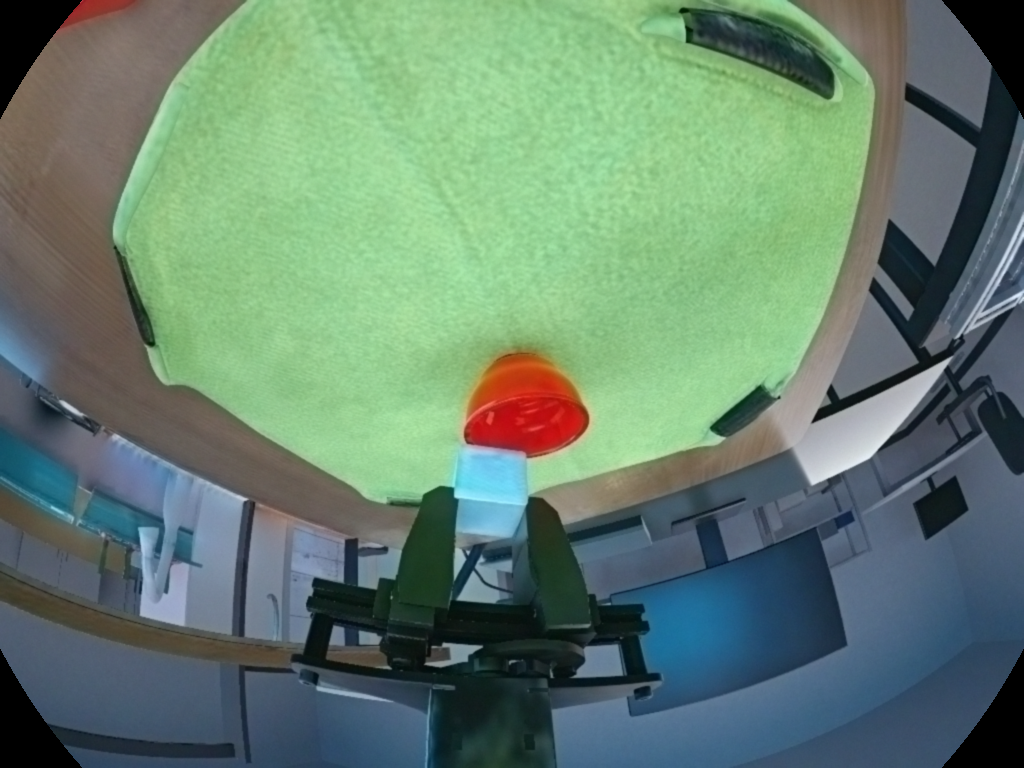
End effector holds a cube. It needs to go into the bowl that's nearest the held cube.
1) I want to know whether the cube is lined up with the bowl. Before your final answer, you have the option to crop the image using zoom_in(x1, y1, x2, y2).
zoom_in(350, 280, 650, 580)
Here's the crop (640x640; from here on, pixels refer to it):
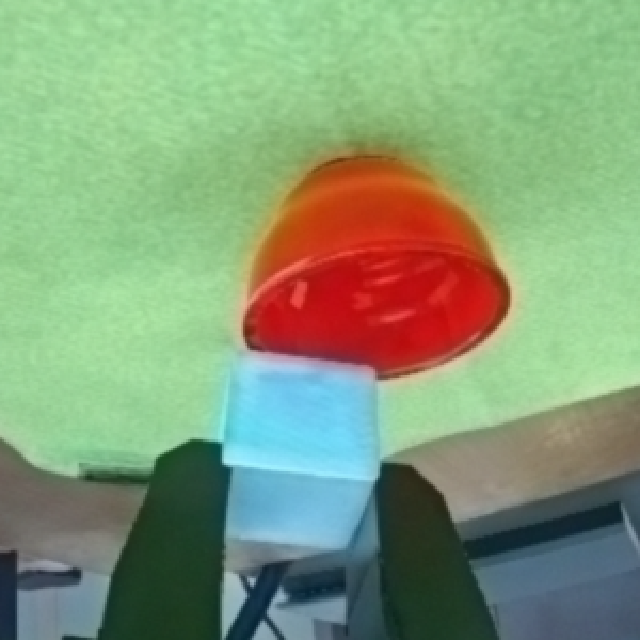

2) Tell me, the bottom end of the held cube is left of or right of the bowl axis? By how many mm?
Left, 16.3 mm

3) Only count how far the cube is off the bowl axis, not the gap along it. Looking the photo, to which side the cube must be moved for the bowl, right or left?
Right

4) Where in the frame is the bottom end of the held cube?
(294, 397)

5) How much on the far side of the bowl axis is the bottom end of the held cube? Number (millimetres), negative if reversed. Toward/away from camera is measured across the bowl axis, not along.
7.1

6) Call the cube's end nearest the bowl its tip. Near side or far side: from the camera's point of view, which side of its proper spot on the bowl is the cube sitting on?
Far side

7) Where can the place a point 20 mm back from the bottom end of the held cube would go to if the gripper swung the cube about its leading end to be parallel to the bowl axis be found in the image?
(305, 504)

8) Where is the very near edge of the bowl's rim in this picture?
(377, 258)

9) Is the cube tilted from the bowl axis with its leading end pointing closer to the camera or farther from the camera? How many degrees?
Farther, 15°

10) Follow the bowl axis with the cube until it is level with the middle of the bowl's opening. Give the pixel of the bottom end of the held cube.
(290, 354)

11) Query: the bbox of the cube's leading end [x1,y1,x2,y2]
[219, 345, 376, 442]

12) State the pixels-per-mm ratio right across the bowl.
5.7

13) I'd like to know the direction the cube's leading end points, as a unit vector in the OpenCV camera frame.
[-0.01, -0.64, 0.77]

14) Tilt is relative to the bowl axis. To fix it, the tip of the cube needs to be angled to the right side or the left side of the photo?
It needs to be angled to the left side.

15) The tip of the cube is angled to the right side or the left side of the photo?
It is angled to the right side.
